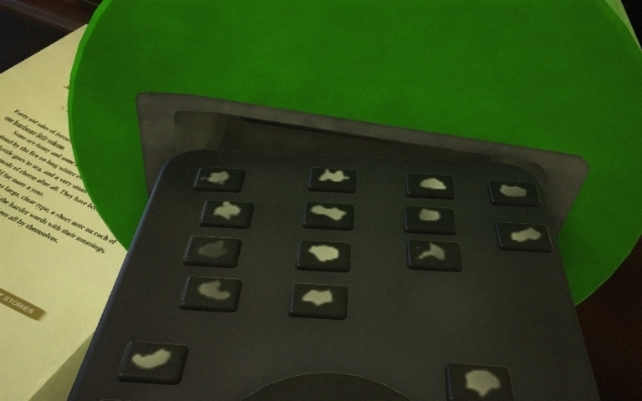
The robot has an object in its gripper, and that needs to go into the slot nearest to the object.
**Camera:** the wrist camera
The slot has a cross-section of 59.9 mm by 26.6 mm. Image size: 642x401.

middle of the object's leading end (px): (348, 205)
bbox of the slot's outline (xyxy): [172, 105, 549, 275]
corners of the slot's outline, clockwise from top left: (172, 105), (549, 165), (502, 275), (182, 222)
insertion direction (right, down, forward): [0.14, -0.67, 0.73]
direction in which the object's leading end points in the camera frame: [0.07, -0.66, 0.74]
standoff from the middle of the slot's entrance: 2.5 mm
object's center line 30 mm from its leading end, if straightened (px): (322, 356)
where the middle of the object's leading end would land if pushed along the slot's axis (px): (350, 195)
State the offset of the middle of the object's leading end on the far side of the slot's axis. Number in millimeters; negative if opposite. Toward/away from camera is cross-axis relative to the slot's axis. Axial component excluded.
-0.3
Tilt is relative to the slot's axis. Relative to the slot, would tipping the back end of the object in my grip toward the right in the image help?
No
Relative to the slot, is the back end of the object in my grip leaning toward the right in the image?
Yes
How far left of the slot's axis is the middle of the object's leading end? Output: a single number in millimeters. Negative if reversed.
-0.2
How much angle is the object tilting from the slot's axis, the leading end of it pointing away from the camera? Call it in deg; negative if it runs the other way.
1
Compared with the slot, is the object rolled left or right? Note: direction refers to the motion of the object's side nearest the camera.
left
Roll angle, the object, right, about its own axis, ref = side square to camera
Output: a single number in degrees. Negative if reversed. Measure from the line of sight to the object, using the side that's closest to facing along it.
-1
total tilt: 4 degrees
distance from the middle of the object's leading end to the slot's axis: 0.3 mm
